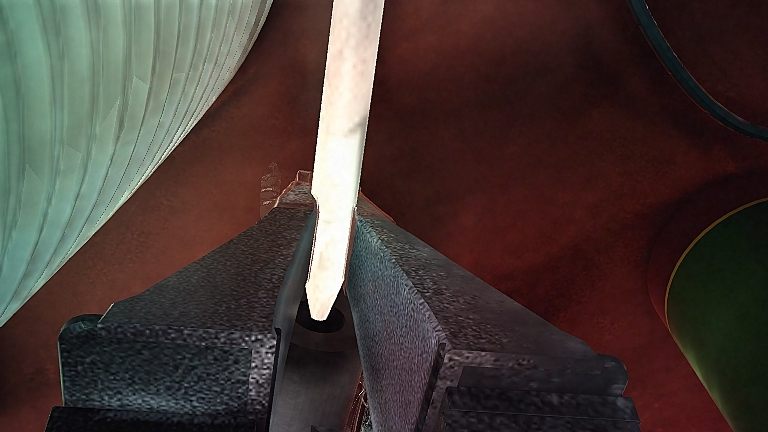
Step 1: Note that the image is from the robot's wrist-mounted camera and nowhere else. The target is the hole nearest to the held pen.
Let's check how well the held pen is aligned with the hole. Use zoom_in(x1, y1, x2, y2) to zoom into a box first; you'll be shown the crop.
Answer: zoom_in(180, 160, 420, 400)
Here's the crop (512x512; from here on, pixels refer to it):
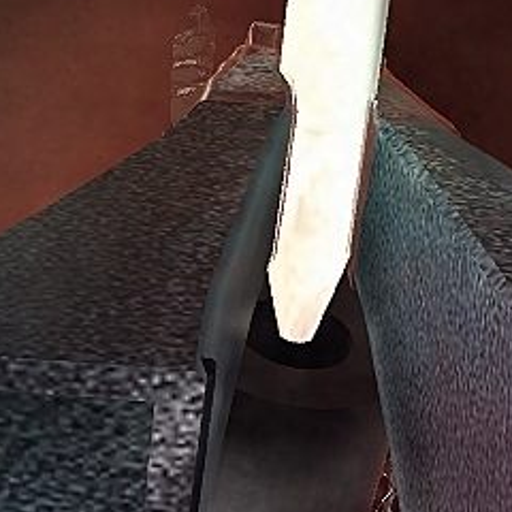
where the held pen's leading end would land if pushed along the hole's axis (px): [289, 359]
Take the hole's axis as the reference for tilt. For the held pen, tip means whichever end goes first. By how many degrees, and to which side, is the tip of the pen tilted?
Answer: 6° to the right
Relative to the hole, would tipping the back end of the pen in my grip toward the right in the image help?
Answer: Yes
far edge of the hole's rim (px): [303, 301]
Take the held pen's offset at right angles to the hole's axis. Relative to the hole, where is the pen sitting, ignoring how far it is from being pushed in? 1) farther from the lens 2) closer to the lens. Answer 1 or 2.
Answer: 2
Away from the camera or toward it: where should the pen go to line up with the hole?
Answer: Away from it
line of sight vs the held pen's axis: 63°
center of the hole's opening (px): [295, 333]
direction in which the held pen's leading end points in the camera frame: [-0.14, 0.93, 0.34]
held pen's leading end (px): [296, 334]
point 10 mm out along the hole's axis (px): [315, 256]
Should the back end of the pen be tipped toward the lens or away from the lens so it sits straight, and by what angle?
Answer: Toward the lens, 7°
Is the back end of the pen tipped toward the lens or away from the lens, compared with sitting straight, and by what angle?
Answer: Away from the lens, 7°
